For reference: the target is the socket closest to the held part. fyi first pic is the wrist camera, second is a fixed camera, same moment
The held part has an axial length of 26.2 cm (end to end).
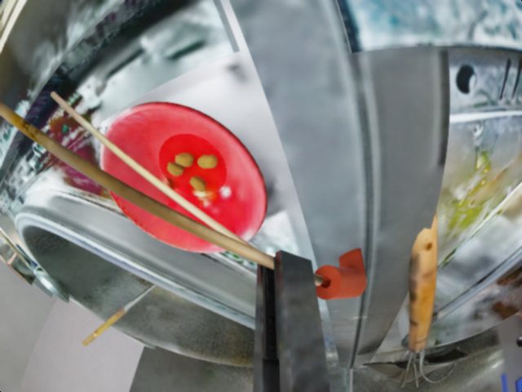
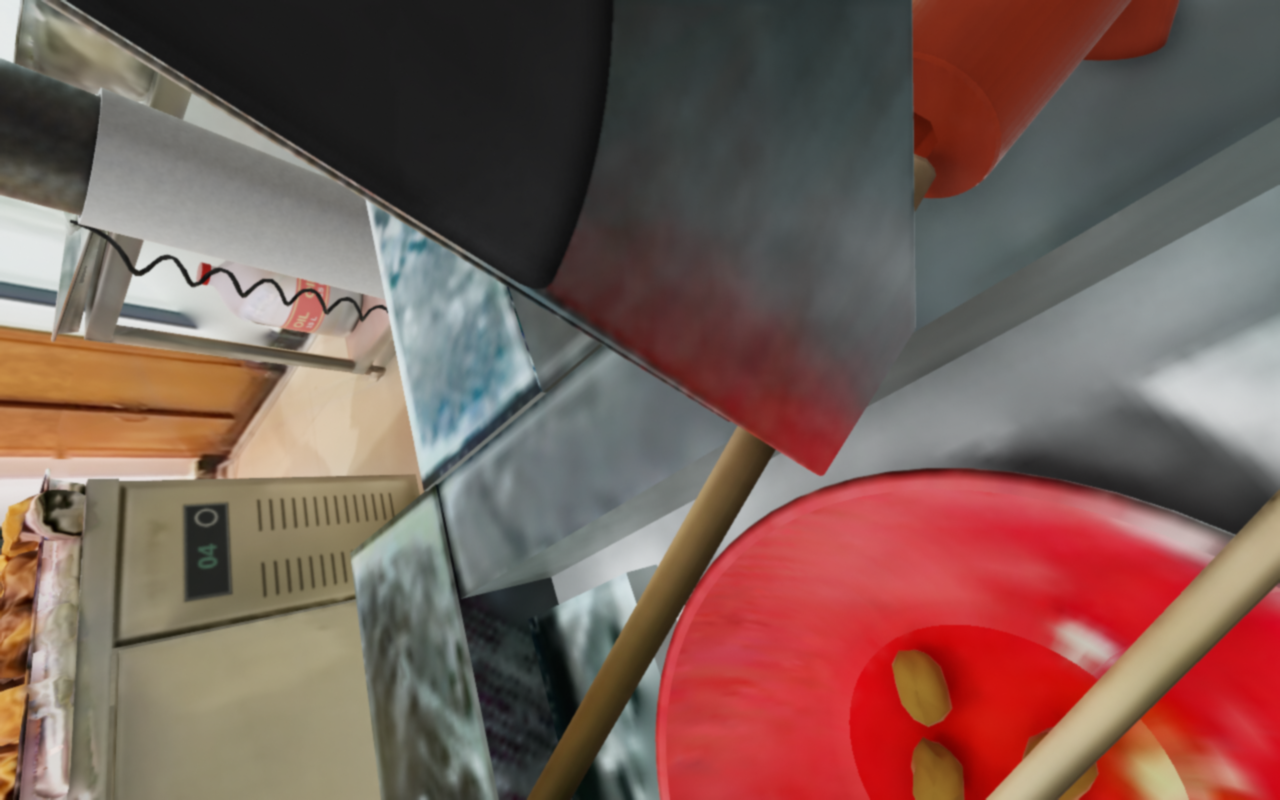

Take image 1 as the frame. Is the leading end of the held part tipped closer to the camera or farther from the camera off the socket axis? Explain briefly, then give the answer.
Leading end at x=319, y=281
50 mm back along its center line: x=255, y=255
If it were straight, that would be at x=261, y=275
The difference has a component of 11.1 px farther from the camera
At about 1.38 px/mm, that's 11.1 / 1.38 = 8.0 mm
Its tail end leans asin(8.0 / 50) = 9° that way, so its leading end points closer to the camera
Answer: closer

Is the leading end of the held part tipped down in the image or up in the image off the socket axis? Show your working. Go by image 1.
Leading end at x=319, y=281
50 mm back along its center line: x=255, y=255
If it were straight, that would be at x=261, y=275
The difference has a component of 19.5 px up in the image
At about 2.06 px/mm, that's 19.5 / 2.06 = 9.5 mm
Its tail end leans asin(9.5 / 50) = 11° that way, so its leading end points down in the image
Answer: down

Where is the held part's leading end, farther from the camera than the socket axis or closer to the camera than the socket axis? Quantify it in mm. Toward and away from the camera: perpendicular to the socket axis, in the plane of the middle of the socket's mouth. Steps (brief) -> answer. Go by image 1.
Image 1: leading end at x=319, y=281, socket at x=325, y=282
Image 2: leading end at x=914, y=162, socket at x=908, y=134
Let g be the gap along the axis, d the offset away from image 1's camera, and s the offset downward in image 1
s ≈ -0.5 mm
In image 1 it looks 3.7 mm out along the axis: 0.52 g + 0.86 d = 3.7
In image 2 it looks 1.9 mm out along the axis: 0.78 g - 0.09 d - 0.61 s = 1.9
Solving: g = 2.4 mm, d = 2.9 mm
Answer: farther, 2.9 mm

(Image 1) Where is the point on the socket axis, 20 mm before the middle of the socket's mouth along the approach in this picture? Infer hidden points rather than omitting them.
x=307, y=281

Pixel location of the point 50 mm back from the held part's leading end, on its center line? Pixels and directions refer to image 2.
x=726, y=488

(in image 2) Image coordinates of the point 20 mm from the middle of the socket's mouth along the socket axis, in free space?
x=813, y=250

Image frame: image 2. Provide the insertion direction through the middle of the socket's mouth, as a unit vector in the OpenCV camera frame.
[0.64, -0.77, 0.03]

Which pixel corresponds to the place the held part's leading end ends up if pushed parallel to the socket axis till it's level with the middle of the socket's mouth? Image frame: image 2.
x=926, y=148

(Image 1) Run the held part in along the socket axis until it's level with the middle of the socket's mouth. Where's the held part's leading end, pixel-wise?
x=322, y=281
